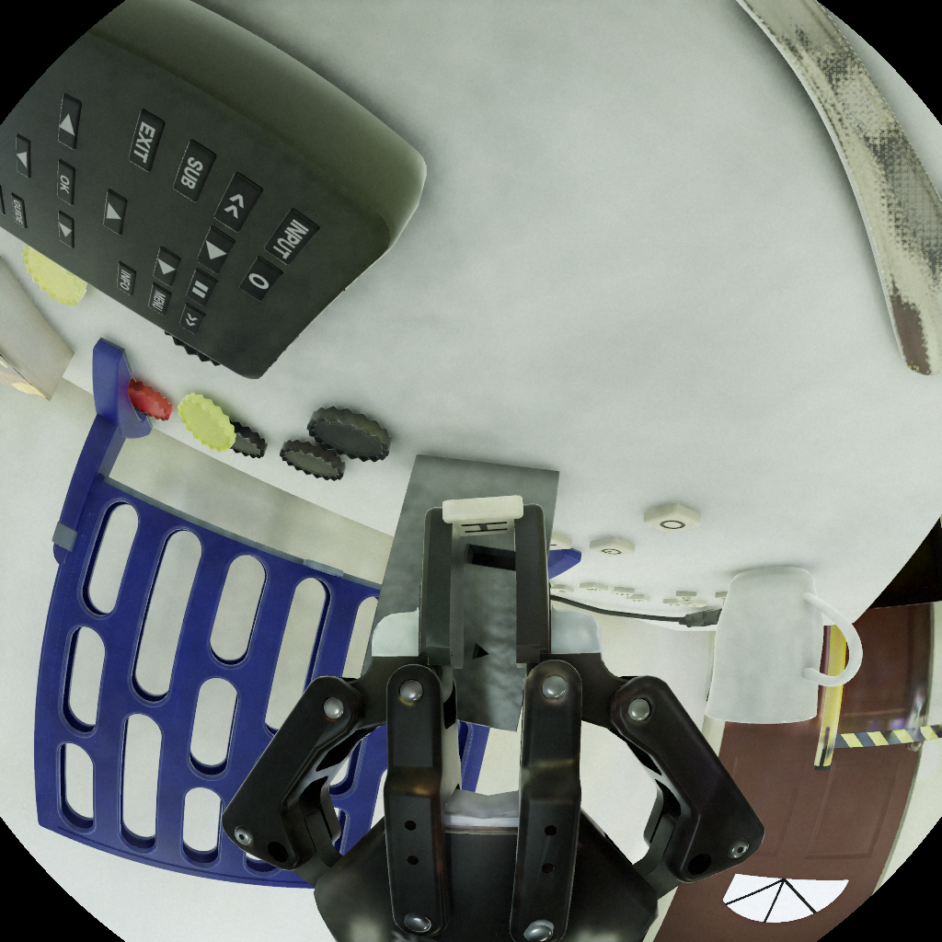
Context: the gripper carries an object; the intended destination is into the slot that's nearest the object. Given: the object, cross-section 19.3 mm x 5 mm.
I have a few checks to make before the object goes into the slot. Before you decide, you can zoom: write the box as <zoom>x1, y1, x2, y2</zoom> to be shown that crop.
<zoom>430, 470, 570, 610</zoom>
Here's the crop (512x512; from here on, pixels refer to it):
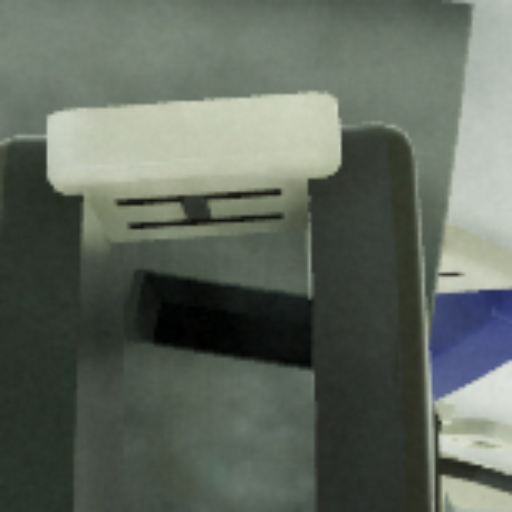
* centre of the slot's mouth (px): [245, 322]
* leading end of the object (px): [208, 207]
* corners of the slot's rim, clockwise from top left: [144, 272], [361, 305], [350, 373], [131, 338]
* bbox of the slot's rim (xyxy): [131, 272, 361, 373]
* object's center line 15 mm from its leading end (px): [195, 154]
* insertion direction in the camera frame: [0.14, 0.42, 0.90]
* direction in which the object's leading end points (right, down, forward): [0.10, 0.37, 0.93]
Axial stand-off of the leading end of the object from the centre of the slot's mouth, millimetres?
Can't tell exactly from nearly end-on: about 20 to 35 mm. A look from the side would settle it.
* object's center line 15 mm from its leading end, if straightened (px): [185, 142]
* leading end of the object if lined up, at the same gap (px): [217, 246]
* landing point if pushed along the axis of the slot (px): [238, 290]
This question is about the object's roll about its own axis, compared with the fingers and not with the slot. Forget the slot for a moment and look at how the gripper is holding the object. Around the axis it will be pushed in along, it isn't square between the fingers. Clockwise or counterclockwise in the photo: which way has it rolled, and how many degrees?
counterclockwise, 2 degrees
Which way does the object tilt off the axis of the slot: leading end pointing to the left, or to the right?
left
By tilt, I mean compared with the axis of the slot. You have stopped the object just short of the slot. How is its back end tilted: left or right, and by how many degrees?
Right, 2°
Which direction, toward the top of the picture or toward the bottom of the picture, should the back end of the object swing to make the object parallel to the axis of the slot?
up
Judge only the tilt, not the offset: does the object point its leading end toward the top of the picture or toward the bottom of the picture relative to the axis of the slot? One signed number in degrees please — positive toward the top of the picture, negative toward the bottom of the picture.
3
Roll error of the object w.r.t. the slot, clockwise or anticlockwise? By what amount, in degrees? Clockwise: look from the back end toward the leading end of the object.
anticlockwise, 13°
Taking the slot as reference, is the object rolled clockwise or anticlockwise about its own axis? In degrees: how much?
anticlockwise, 13°
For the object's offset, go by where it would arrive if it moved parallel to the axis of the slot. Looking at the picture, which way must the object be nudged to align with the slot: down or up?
Down
